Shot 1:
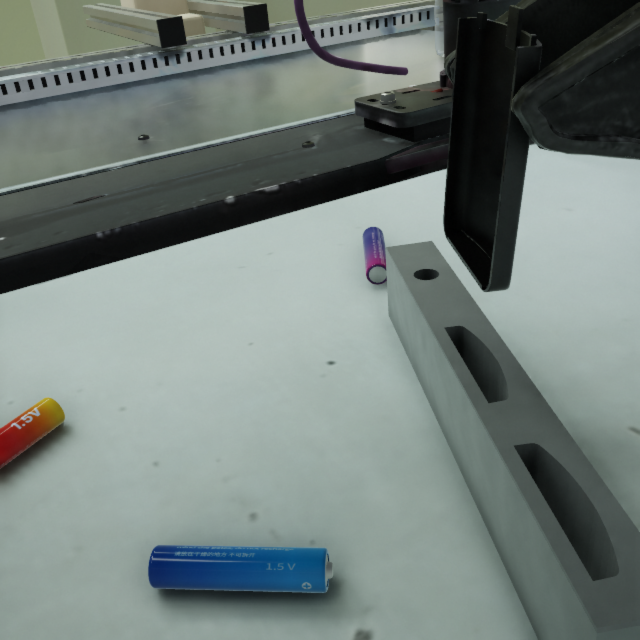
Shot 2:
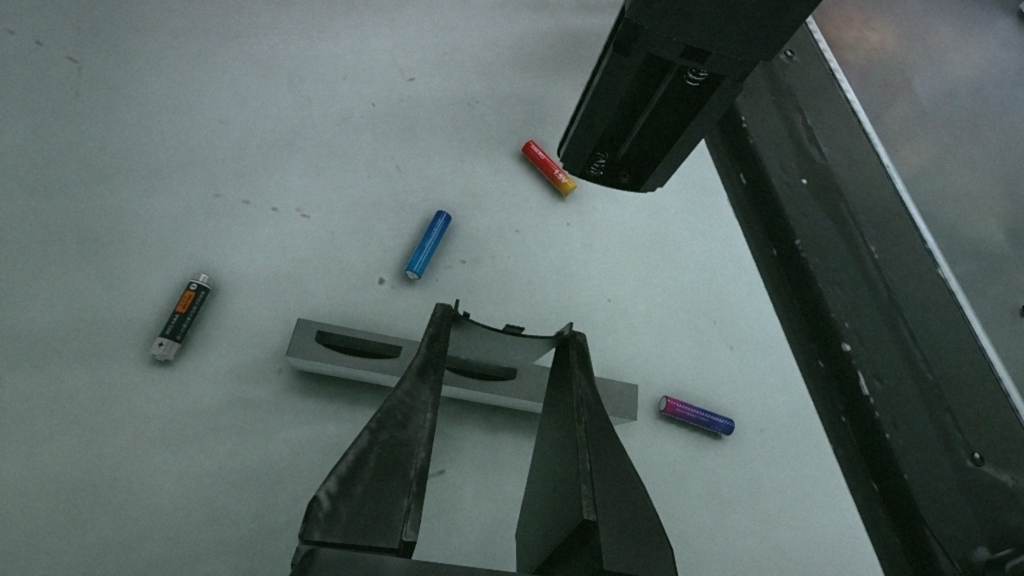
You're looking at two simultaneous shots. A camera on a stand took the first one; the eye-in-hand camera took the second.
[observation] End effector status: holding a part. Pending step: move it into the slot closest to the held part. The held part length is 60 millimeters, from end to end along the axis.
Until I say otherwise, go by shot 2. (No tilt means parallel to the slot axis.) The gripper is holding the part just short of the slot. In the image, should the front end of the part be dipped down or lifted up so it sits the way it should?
down
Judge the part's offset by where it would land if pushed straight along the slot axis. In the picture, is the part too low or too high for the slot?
It's too high in the picture.
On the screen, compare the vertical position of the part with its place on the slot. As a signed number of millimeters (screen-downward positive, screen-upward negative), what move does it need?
+0.8 mm
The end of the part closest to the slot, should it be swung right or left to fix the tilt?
It should be swung left.
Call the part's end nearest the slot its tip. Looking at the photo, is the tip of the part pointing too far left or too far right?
It's pointing too far right.
